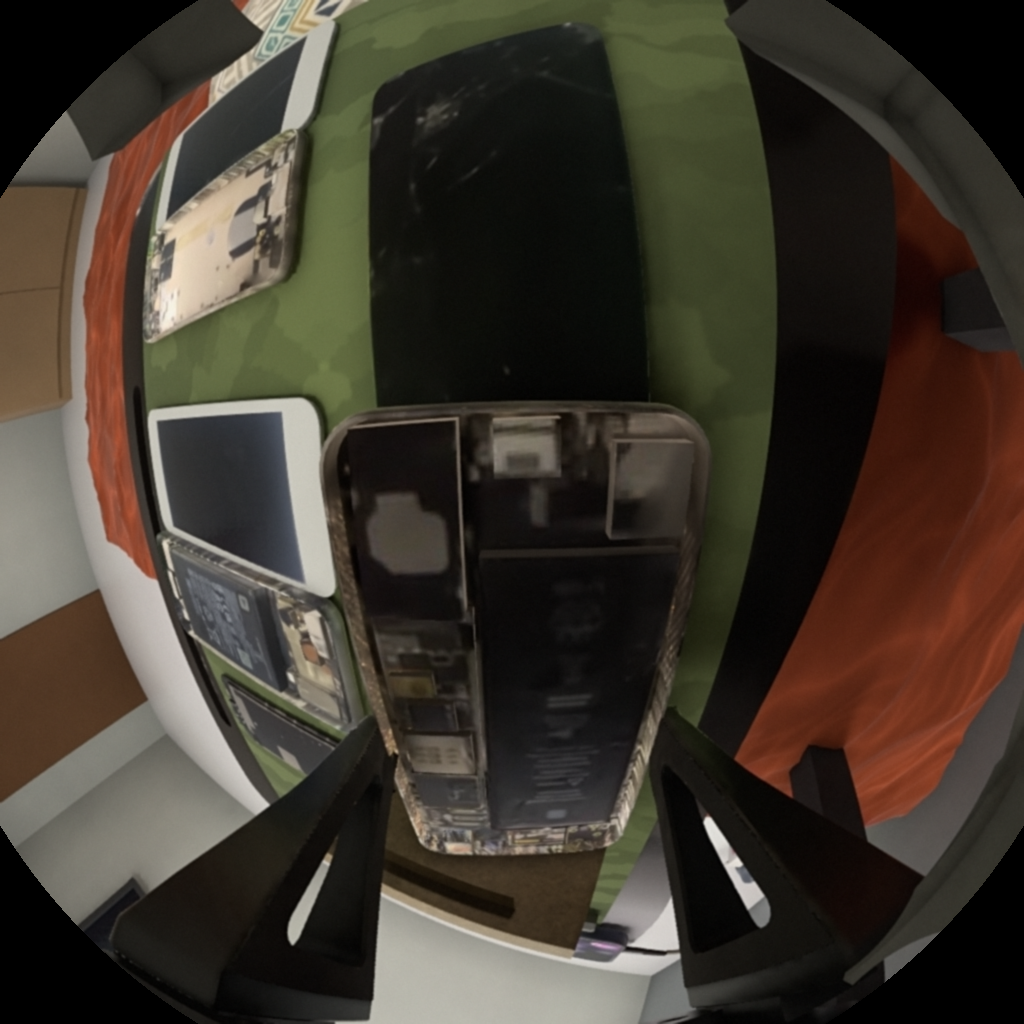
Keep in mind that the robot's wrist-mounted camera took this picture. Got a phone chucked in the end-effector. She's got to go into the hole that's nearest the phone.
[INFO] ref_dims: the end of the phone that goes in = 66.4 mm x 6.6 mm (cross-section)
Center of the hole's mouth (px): (418,874)
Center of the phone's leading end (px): (521,848)
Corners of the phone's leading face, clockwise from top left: (439,840), (602,834), (604,848), (438,854)
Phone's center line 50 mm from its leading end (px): (521,771)
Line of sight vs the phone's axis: 25°
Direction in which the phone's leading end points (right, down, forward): [0.02, 0.95, 0.32]
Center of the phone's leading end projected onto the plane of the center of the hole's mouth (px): (521,850)
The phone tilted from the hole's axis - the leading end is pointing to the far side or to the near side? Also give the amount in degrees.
Far side, 2°
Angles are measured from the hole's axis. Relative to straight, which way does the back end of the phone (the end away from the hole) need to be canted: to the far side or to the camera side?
Far side
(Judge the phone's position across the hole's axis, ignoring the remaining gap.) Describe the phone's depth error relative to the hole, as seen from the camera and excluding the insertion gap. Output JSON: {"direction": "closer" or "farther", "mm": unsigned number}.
{"direction": "farther", "mm": 2.5}
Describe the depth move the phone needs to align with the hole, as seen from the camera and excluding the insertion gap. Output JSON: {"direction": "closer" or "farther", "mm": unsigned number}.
{"direction": "closer", "mm": 2.5}
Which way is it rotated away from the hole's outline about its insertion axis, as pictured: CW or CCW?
CCW
